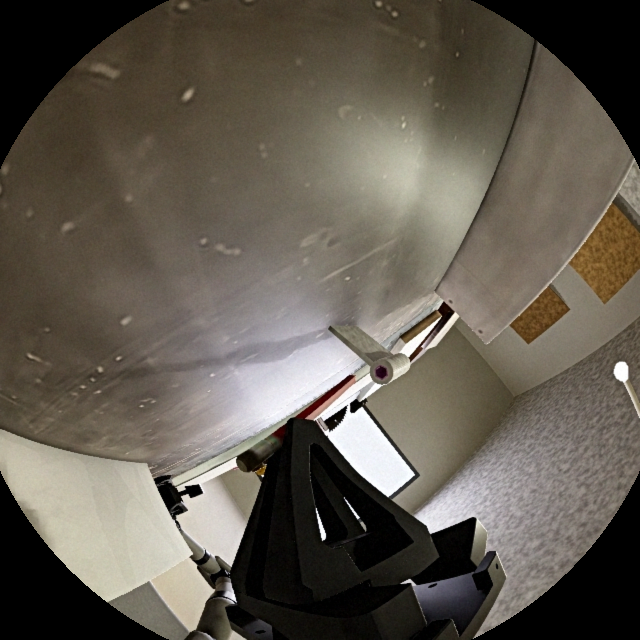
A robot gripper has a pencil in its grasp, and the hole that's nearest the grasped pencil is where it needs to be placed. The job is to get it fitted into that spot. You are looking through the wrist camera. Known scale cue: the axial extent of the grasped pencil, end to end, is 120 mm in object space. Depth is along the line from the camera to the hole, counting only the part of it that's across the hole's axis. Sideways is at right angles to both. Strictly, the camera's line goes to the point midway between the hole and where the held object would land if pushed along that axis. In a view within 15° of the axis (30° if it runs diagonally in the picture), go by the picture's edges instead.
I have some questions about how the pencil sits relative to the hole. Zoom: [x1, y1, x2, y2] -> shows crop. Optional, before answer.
[310, 330, 410, 430]
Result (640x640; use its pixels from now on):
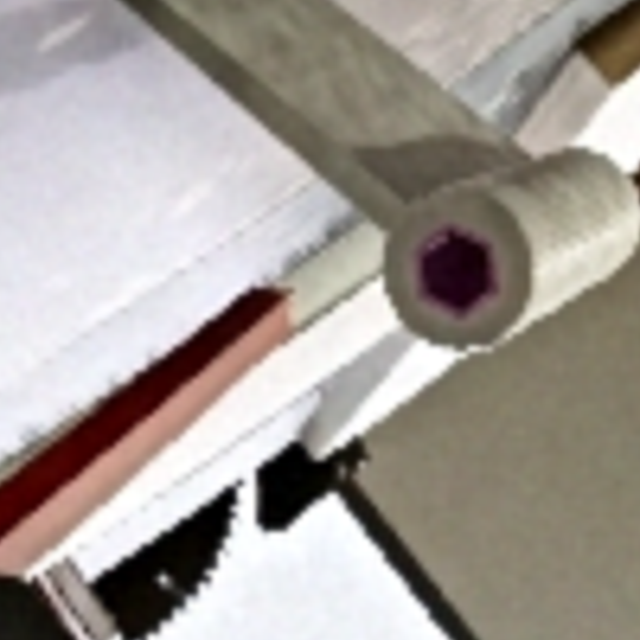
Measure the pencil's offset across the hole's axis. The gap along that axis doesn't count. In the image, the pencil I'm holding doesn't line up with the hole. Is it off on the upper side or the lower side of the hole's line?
upper
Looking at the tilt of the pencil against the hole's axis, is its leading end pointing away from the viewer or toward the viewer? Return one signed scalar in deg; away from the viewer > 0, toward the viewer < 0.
4
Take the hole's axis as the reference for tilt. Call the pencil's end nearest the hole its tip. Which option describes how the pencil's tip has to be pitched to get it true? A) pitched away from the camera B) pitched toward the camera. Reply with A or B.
B
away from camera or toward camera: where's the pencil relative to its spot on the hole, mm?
away from camera, 12 mm
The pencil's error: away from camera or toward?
Away from the camera.
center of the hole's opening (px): (455, 271)
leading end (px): (291, 290)
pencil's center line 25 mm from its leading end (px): (208, 362)
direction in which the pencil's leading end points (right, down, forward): [0.47, -0.11, 0.87]
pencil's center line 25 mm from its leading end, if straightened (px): (181, 330)
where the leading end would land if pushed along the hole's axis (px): (361, 264)
